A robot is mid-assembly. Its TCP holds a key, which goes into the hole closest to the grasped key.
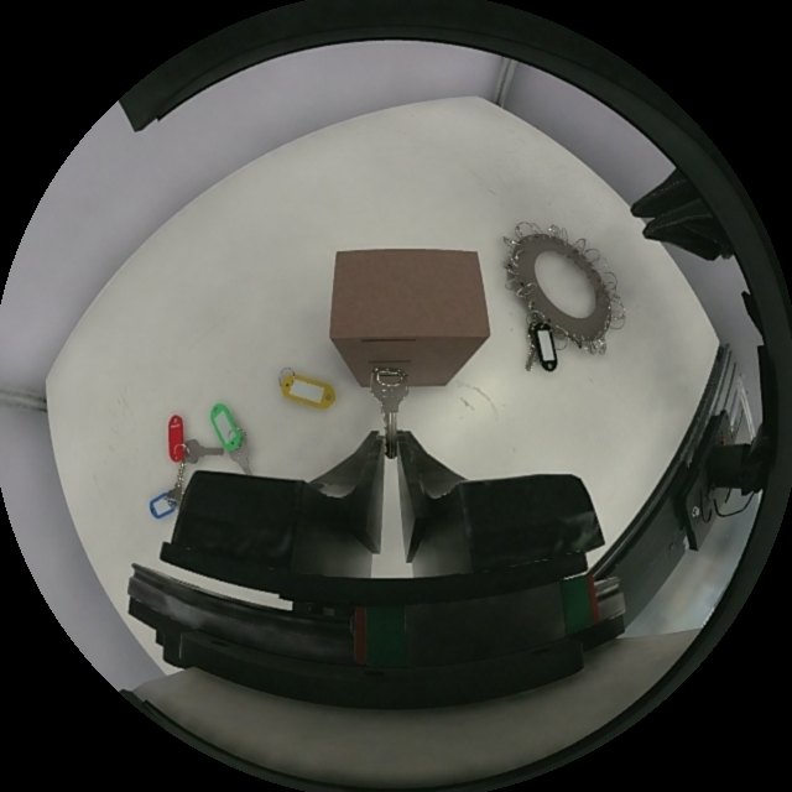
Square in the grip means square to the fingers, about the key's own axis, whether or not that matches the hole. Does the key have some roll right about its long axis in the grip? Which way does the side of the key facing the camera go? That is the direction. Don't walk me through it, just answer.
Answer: Yes
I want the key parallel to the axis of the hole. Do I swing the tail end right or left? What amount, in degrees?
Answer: 0 deg
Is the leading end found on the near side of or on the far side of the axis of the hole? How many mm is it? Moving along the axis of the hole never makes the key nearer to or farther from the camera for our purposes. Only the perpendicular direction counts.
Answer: Unclear from this view: probably between 8.0 mm to the near side and 3.0 mm to the far side. I'd look again from closer, or from another side.
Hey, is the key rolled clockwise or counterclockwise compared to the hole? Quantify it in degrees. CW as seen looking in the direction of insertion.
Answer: 27 deg clockwise
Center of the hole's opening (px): [389, 361]
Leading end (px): [389, 368]
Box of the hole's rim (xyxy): [366, 360, 411, 362]
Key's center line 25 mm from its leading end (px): [389, 411]
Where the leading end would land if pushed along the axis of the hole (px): [389, 361]
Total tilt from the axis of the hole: 1 deg
